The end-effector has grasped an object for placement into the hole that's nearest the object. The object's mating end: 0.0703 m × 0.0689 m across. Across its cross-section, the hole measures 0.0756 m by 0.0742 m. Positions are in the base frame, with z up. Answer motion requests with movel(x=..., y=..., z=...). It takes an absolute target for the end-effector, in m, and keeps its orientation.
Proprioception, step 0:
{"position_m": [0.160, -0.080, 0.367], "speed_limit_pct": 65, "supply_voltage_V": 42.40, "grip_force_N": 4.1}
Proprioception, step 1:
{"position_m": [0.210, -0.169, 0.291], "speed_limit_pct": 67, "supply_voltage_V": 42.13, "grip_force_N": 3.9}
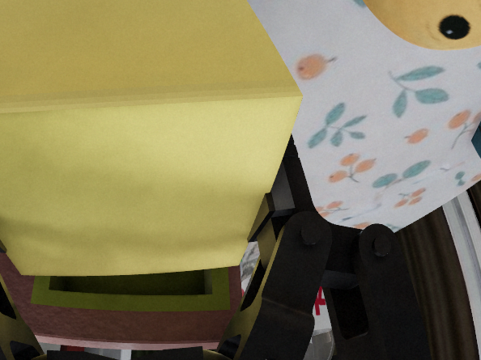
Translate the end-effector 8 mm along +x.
movel(x=0.218, y=-0.169, z=0.291)
